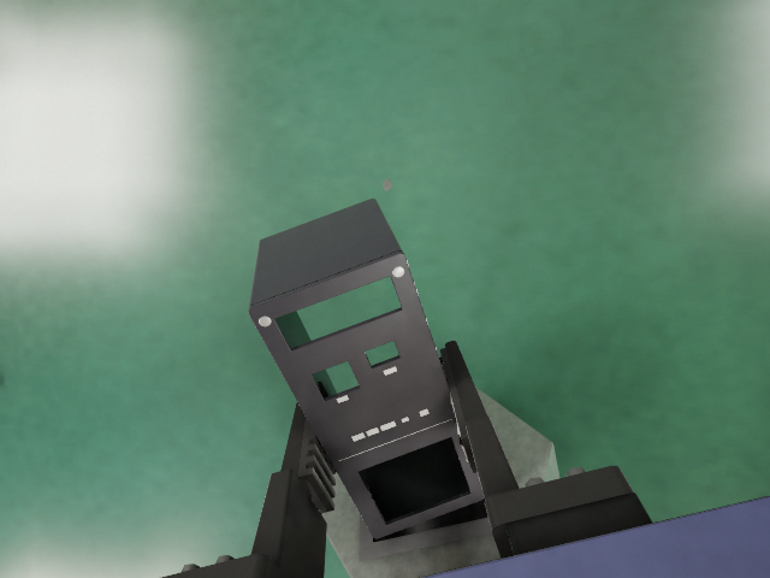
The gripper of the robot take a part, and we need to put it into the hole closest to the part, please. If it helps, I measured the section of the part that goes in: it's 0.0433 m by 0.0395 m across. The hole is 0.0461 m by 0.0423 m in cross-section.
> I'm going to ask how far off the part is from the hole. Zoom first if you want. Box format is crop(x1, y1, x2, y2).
crop(170, 148, 600, 578)
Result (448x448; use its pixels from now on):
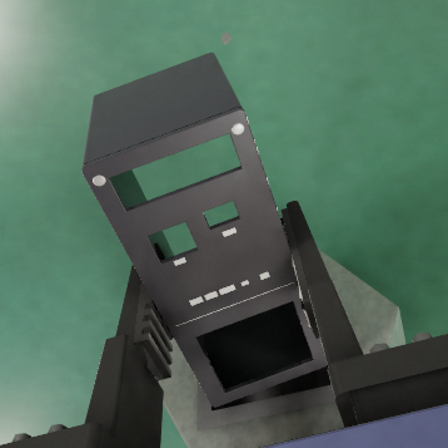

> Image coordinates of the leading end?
x=255, y=333

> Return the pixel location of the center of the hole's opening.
x=265, y=337

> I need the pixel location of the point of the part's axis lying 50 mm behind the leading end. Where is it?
x=211, y=230

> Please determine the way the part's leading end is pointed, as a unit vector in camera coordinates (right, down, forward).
[0.30, 0.82, 0.49]

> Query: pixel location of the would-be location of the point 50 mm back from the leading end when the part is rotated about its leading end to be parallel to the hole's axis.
x=211, y=232

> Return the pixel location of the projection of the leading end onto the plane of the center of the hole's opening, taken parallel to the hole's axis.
x=259, y=341

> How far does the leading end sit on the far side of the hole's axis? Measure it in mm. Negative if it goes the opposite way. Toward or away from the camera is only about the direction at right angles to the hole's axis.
0

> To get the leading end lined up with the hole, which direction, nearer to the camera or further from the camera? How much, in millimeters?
0 mm

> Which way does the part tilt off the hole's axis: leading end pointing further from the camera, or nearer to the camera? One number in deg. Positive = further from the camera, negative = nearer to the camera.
-1

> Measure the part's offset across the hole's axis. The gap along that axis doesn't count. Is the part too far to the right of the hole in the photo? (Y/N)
N

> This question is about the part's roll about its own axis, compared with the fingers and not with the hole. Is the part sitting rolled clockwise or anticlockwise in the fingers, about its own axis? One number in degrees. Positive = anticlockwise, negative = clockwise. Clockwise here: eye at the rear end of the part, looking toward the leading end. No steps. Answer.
7

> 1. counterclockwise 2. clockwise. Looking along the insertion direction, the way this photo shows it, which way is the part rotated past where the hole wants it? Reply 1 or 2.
1

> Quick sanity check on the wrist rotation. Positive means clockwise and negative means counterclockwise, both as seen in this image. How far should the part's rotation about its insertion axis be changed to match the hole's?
8°

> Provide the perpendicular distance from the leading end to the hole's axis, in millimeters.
3 mm
